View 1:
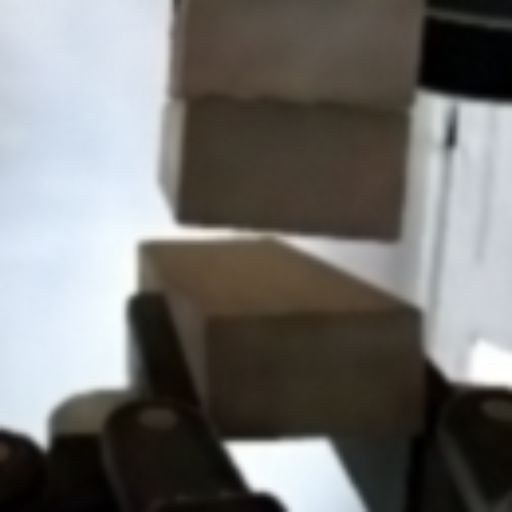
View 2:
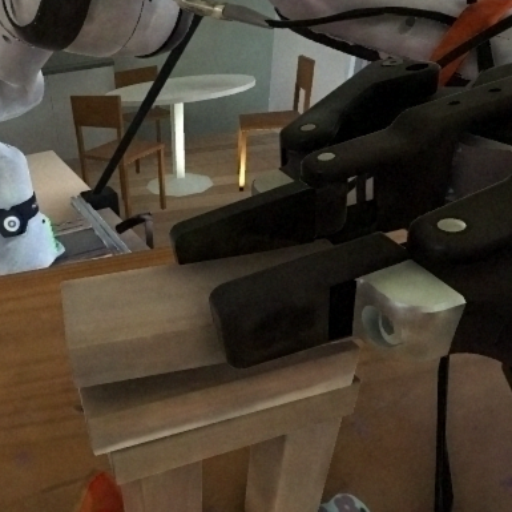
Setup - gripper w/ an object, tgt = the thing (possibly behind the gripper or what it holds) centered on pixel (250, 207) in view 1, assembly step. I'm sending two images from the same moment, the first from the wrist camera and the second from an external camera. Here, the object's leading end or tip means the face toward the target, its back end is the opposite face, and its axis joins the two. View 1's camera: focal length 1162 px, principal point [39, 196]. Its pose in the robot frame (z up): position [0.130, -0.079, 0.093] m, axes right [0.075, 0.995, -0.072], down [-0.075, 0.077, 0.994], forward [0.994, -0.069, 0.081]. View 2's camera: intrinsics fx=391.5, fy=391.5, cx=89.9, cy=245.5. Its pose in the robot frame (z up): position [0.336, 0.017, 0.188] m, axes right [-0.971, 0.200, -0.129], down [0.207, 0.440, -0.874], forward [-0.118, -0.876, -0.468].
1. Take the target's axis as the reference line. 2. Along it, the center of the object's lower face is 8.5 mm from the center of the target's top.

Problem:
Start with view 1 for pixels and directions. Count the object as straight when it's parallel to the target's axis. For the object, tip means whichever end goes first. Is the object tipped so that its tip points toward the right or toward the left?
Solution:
Its tip points toward the left.
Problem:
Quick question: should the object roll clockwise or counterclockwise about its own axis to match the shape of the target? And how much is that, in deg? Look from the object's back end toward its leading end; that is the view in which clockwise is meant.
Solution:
5° counterclockwise
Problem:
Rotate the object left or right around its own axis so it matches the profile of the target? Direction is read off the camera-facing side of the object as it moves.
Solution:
Left
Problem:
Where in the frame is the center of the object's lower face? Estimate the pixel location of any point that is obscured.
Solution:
[248, 266]
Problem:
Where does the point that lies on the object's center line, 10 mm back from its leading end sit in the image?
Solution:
[249, 335]
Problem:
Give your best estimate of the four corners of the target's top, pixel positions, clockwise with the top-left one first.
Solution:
[154, 183], [301, 195], [405, 246], [170, 228]
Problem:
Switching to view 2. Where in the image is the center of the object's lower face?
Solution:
[208, 327]
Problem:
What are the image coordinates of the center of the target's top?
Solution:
[208, 349]
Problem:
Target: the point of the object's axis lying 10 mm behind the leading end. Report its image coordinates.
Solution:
[210, 300]
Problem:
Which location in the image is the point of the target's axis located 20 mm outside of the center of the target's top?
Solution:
[209, 291]
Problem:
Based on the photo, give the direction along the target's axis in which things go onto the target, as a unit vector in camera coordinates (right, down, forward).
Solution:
[0.13, 0.87, 0.47]
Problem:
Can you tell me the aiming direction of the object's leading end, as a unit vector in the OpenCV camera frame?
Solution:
[0.11, 0.82, 0.56]
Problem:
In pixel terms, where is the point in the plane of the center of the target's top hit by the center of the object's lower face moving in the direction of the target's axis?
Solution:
[207, 350]
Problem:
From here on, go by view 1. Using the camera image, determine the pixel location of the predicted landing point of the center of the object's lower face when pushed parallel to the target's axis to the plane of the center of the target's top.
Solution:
[253, 208]
